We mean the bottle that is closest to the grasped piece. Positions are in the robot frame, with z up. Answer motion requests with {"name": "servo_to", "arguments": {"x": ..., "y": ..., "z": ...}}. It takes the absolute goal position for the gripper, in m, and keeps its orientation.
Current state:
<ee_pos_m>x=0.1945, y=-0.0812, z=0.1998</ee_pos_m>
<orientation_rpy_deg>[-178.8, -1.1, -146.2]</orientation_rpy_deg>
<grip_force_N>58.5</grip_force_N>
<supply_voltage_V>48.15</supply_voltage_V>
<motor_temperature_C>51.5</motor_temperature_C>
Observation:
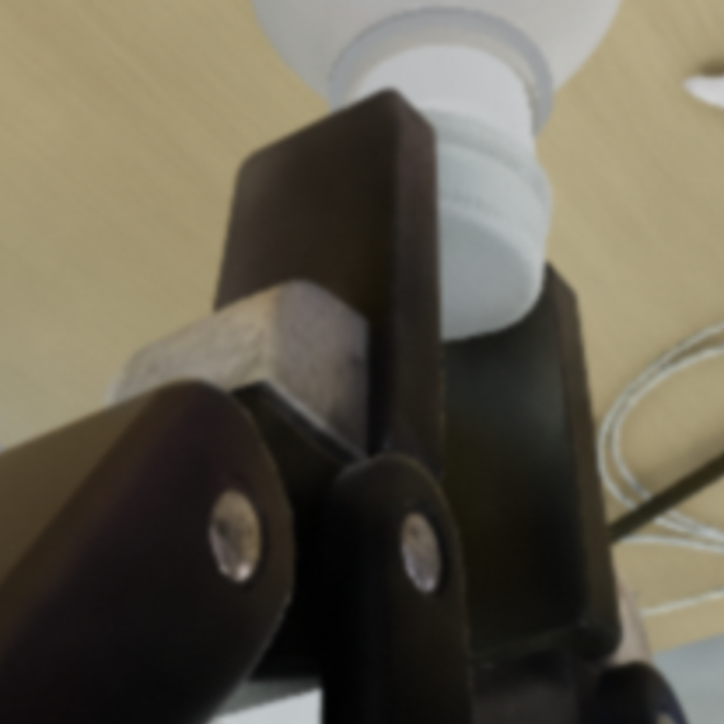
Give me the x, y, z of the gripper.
x=0.1945, y=-0.0812, z=0.1998
